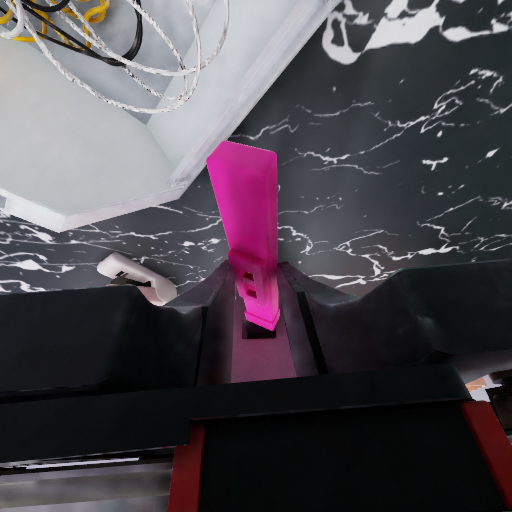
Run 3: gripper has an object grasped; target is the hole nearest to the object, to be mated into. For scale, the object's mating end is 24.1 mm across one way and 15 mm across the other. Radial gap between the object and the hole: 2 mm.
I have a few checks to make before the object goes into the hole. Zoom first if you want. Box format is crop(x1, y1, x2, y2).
crop(200, 230, 340, 370)
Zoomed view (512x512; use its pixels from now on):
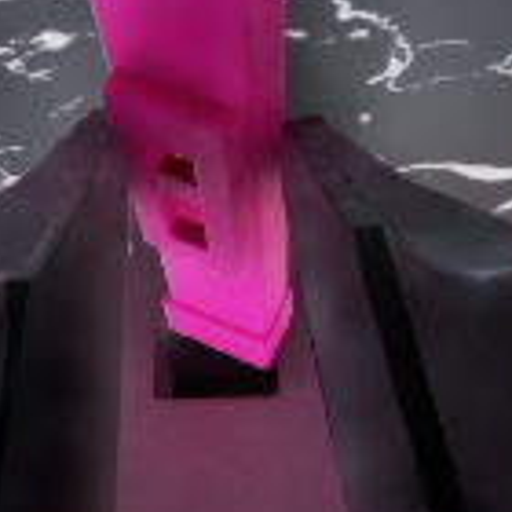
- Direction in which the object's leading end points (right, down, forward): [0.07, 0.54, 0.84]
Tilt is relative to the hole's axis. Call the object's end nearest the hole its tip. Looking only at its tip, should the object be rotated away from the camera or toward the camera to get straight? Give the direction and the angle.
Toward the camera, 6°
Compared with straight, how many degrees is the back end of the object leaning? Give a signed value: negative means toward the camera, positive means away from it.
-6°
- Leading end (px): (230, 320)
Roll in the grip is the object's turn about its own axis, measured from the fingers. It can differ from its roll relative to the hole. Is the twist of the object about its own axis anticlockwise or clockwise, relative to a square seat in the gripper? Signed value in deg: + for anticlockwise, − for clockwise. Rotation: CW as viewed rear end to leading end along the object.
-29
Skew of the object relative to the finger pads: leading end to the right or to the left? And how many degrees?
2 deg right
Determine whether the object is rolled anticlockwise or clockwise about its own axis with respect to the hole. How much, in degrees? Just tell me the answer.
25 deg clockwise
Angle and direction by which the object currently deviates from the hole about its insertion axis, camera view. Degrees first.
25° clockwise
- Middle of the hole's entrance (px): (215, 357)
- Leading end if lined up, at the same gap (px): (211, 342)
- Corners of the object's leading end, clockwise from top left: (196, 271), (293, 311), (266, 372), (167, 328)
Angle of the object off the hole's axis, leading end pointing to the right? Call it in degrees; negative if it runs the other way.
-1
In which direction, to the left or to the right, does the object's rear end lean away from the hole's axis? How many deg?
1 deg right
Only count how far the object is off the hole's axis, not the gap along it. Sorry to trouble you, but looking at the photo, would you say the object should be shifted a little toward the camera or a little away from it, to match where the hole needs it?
toward
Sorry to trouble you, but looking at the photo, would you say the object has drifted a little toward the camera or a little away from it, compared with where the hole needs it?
away
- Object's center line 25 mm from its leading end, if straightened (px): (220, 265)
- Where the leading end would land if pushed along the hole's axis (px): (233, 335)
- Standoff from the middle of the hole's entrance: 7.7 mm
